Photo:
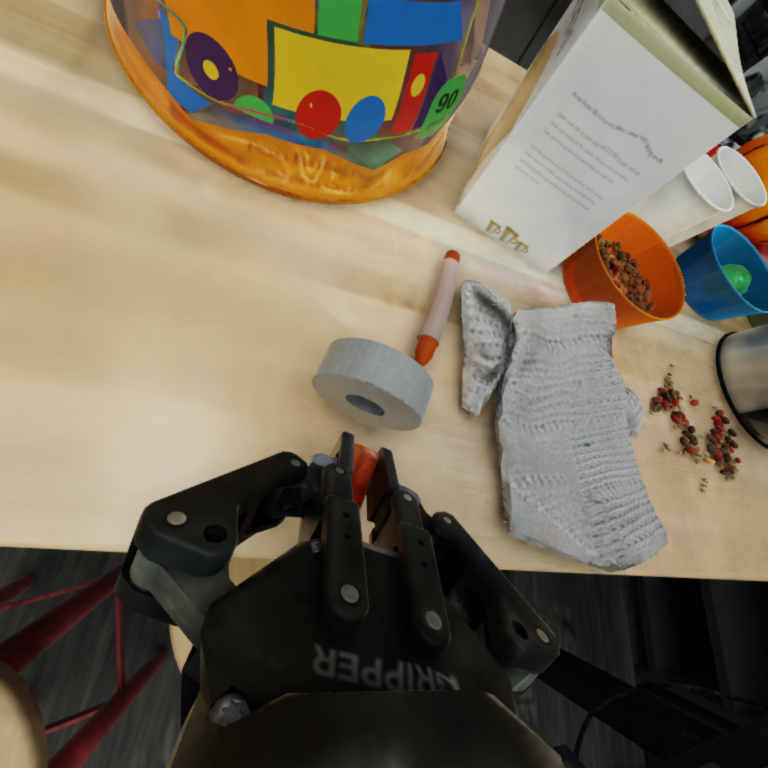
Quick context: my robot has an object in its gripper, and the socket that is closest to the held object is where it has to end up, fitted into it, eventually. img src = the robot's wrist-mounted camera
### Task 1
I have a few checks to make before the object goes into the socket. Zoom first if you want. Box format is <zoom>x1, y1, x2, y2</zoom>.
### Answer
<zoom>320, 350, 440, 470</zoom>
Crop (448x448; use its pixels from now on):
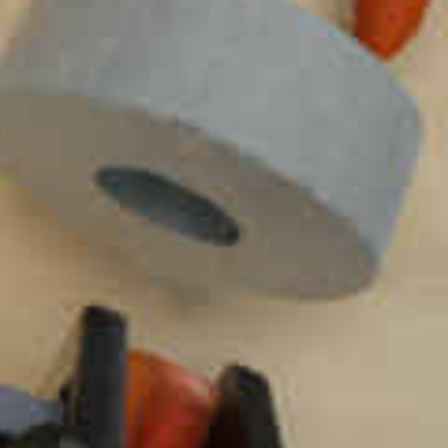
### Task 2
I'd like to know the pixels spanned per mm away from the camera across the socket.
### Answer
2.1
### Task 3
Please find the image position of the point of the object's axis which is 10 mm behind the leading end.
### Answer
(140, 437)
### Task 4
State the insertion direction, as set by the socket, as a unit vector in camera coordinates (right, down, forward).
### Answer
[0.35, -0.85, 0.39]
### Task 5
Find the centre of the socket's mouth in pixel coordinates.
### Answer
(169, 207)
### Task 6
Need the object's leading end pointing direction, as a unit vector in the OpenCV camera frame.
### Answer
[0.33, -0.86, 0.39]
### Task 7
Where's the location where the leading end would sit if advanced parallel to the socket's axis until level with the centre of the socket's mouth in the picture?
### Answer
(214, 248)
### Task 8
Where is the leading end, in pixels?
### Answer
(164, 372)
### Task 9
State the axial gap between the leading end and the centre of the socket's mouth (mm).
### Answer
20.8 mm
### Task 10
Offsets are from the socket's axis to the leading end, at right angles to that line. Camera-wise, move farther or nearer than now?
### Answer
Nearer
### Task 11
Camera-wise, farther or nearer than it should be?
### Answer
Farther
